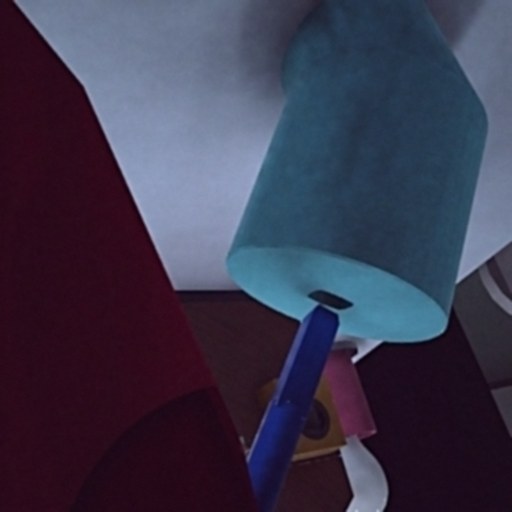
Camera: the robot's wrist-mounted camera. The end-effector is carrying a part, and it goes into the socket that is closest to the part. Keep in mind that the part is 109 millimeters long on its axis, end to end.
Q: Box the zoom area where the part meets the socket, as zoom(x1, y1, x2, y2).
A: zoom(220, 280, 380, 440)
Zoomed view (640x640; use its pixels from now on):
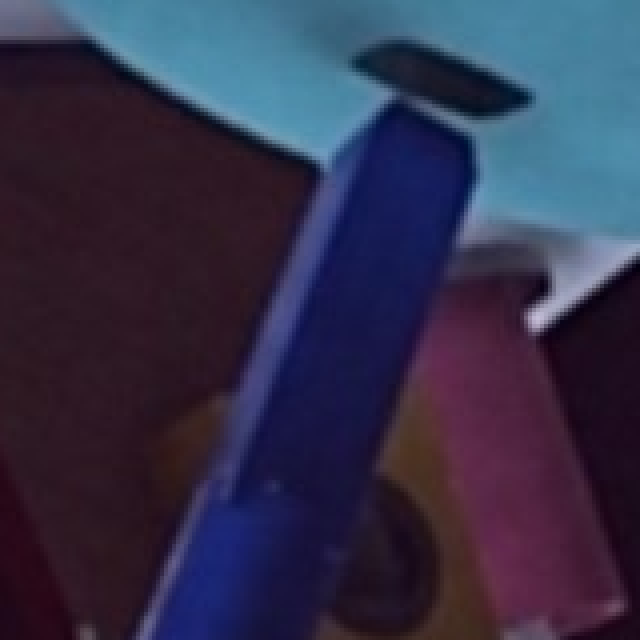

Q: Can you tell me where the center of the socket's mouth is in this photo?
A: (440, 81)

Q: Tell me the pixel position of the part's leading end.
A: (417, 129)

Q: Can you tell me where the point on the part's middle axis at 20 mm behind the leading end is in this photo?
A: (318, 394)

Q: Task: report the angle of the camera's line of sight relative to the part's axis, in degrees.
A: 62

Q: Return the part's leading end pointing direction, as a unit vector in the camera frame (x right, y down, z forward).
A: [0.37, -0.78, 0.51]

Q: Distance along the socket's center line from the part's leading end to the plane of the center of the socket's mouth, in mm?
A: 3 mm

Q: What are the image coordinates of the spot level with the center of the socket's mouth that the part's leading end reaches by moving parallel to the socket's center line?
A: (430, 86)

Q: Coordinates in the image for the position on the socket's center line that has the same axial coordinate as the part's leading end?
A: (427, 124)

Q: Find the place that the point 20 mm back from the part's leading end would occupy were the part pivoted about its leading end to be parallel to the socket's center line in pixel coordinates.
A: (331, 416)

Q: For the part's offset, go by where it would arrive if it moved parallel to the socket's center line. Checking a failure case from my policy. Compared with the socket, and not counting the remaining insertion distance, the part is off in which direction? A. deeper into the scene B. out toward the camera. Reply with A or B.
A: A

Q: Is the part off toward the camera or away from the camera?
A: away from the camera

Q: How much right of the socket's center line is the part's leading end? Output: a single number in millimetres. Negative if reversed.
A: -1

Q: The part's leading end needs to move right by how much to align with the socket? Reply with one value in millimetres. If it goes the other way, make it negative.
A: 1

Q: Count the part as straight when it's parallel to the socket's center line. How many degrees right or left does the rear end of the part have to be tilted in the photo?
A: 3° right.

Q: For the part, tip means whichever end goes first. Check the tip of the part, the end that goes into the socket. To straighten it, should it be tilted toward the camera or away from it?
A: Toward the camera
